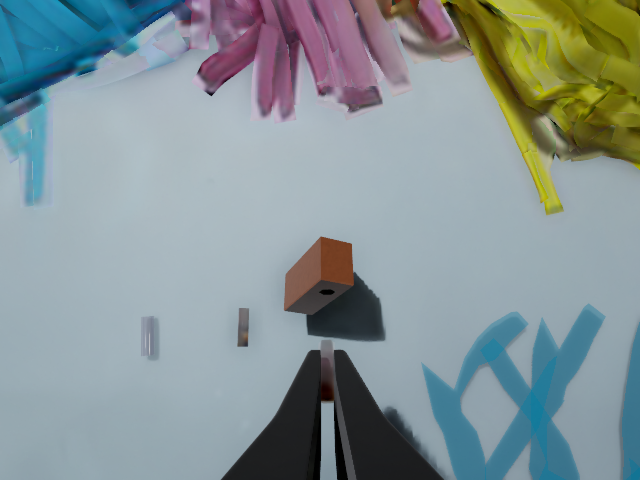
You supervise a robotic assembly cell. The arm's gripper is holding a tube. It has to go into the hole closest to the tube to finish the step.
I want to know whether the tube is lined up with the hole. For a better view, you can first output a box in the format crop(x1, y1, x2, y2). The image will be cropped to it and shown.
crop(230, 210, 460, 440)
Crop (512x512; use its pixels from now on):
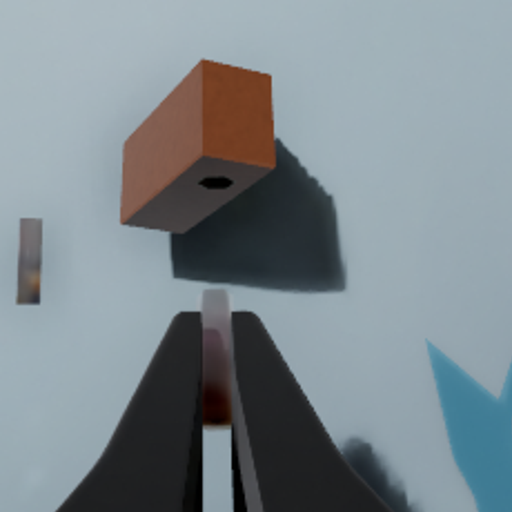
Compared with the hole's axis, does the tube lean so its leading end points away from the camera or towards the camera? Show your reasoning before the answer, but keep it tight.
If it were straight, the tube would be seen about 76° from end-on
It's seen about 64° from end-on
Its rear end leans 76 - 64 = 12° towards the camera, so its leading end points away from the camera
Answer: Away
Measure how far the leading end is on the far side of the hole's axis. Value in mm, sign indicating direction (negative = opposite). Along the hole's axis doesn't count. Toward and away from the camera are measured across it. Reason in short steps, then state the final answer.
Leading end at [215, 296], hole at [216, 182]
Gap along the axis ≈ 19.5 mm
Pushed straight in, it lands at [213, 163]
Its miss has a component of 19.9 px towards the camera
Scale that way ≈ 2.51 px/mm
Offset = 19.9 / 2.51 = 7.9 mm
Answer: -7.9
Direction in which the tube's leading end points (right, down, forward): [0.00, -0.75, 0.66]
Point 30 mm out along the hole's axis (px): [218, 387]
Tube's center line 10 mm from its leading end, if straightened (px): [215, 373]
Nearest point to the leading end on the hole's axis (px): [217, 310]
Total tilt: 12°
